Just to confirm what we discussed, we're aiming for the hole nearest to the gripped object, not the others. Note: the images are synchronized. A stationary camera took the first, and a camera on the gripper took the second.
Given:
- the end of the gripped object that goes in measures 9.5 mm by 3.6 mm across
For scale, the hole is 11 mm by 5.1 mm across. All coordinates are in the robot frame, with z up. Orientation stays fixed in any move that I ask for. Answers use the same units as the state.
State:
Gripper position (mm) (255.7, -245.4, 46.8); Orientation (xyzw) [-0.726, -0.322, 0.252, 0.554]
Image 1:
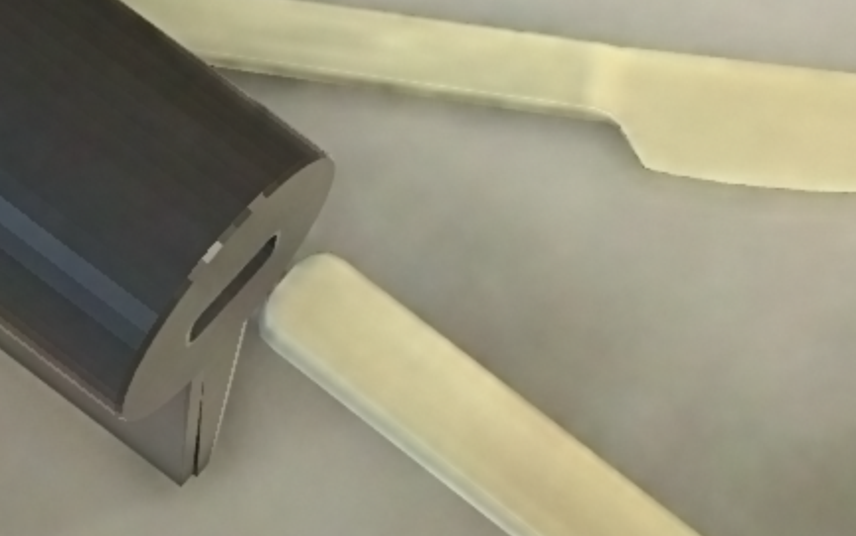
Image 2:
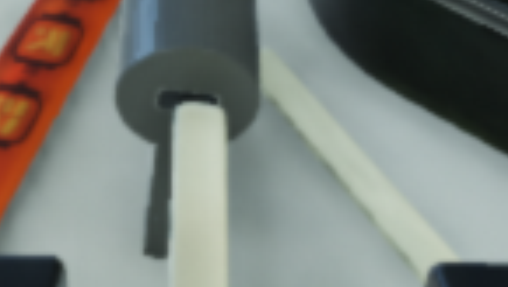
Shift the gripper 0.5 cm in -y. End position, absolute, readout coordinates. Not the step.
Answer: (255.7, -250.4, 46.8)
